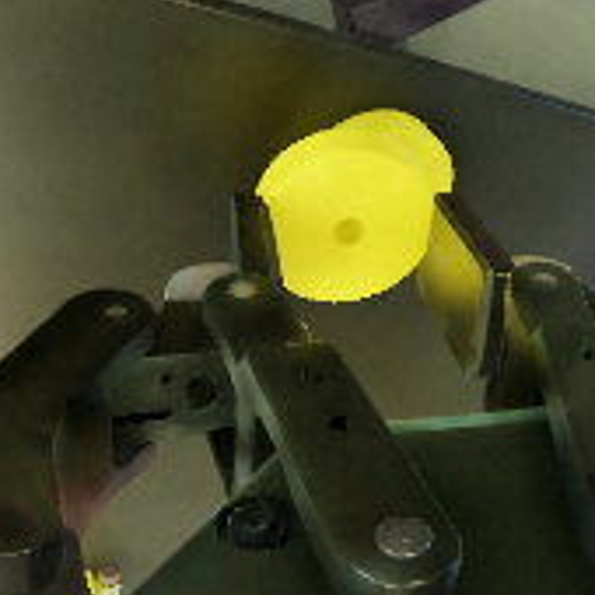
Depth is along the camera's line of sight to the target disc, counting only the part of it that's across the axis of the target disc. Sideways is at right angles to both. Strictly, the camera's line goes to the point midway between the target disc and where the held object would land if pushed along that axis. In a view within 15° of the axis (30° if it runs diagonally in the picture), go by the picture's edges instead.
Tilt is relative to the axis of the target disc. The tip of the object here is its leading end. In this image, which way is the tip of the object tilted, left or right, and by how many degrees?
Right, 8 degrees
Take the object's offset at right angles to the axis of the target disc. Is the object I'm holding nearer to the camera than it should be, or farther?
It's nearer than it should be.
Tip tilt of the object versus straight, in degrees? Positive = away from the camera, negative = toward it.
+11°
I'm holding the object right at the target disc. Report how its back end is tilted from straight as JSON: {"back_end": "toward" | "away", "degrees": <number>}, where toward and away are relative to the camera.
{"back_end": "toward", "degrees": 11}
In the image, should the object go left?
No
